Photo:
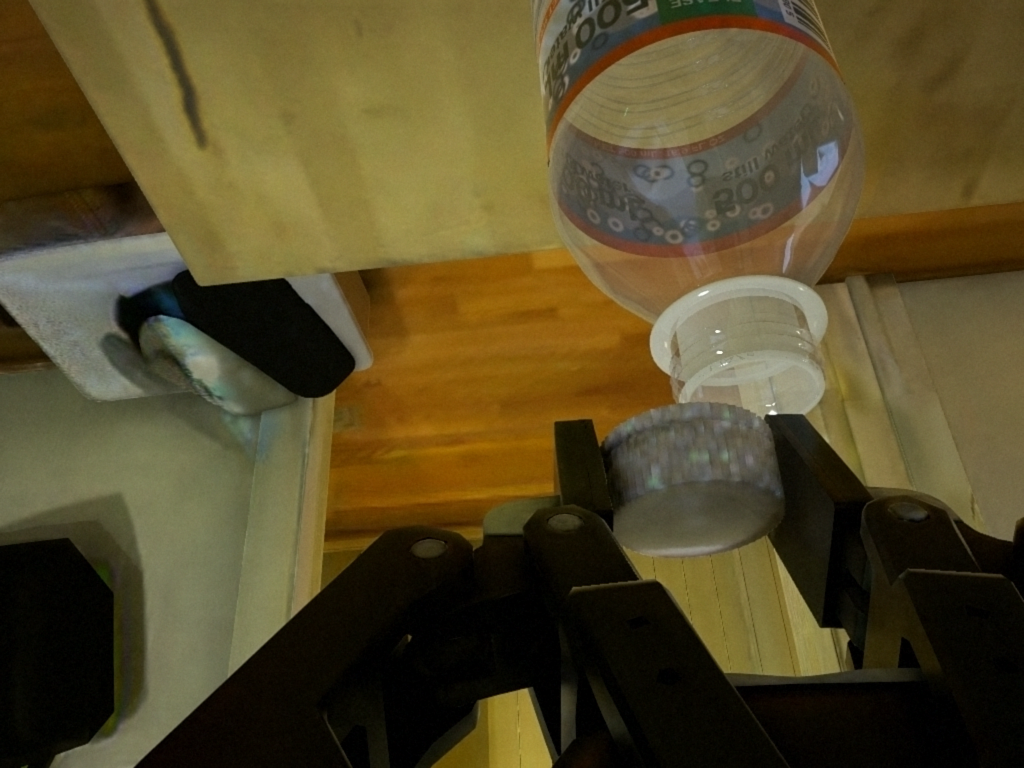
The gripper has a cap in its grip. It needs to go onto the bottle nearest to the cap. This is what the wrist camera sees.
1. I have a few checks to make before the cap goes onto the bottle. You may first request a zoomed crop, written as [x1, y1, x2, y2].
[460, 180, 940, 660]
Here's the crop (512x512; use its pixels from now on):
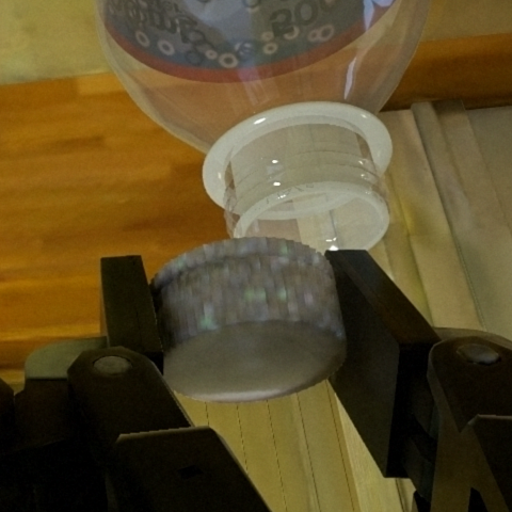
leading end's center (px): (238, 285)
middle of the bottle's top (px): (311, 233)
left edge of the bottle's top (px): (234, 247)
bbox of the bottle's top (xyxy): [234, 188, 389, 272]
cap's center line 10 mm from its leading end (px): (247, 339)
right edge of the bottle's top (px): (390, 219)
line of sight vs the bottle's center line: 58.2 degrees
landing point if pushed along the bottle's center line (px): (233, 253)

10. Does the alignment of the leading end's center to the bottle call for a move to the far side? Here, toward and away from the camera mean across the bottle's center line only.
no

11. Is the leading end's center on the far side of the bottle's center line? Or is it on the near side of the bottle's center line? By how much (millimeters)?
far side, 2 mm

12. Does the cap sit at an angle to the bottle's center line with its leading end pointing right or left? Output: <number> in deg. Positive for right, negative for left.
0.0

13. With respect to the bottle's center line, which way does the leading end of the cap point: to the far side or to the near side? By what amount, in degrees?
far side, 0.5 degrees
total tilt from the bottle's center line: 0.5 degrees
